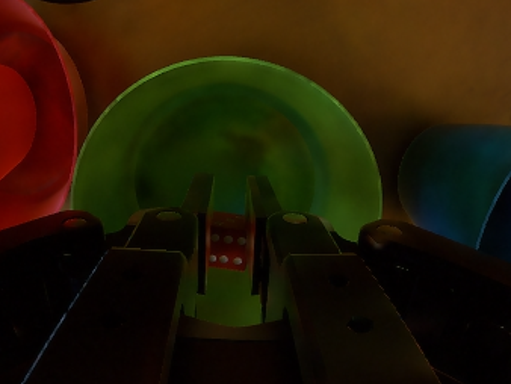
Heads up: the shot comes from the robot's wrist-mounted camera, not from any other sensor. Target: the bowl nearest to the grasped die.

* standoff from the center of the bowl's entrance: 6.8 mm
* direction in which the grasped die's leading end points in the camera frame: [0.04, -0.25, 0.97]
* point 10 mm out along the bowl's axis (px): (224, 238)
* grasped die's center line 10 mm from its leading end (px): (225, 244)
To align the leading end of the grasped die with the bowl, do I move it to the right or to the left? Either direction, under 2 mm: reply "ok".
ok
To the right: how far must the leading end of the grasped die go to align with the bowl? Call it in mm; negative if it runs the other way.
-0.4
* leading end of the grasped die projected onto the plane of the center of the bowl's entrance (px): (226, 223)
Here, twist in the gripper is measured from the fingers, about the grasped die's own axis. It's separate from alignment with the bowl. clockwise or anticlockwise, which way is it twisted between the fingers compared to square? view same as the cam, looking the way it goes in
clockwise
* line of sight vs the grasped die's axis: 24°
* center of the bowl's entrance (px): (224, 227)
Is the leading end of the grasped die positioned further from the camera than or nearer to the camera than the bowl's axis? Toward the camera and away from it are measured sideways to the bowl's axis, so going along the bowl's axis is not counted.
nearer
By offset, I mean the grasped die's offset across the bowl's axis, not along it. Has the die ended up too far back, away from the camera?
No
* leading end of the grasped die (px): (225, 231)
